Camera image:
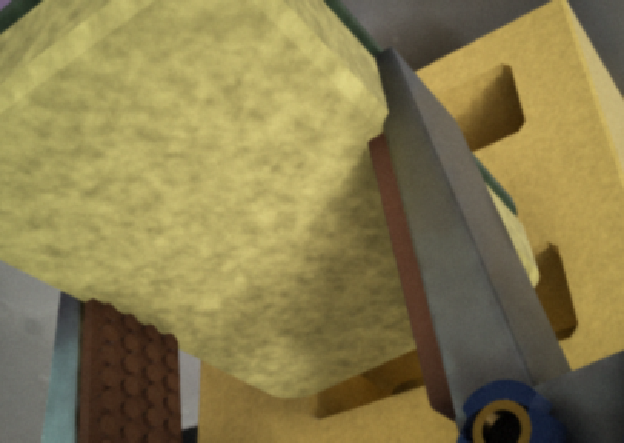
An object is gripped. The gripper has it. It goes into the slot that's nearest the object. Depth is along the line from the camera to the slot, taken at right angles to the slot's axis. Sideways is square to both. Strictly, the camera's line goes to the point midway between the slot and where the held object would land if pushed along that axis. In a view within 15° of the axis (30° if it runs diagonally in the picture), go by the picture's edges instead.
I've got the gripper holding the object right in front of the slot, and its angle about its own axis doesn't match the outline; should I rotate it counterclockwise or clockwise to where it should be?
Rotate it 5.1° clockwise.

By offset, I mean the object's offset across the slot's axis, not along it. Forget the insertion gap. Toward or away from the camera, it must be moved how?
Toward the camera

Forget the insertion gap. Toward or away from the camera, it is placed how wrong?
Too far away from the camera

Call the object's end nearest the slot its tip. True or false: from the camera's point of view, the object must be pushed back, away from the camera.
False
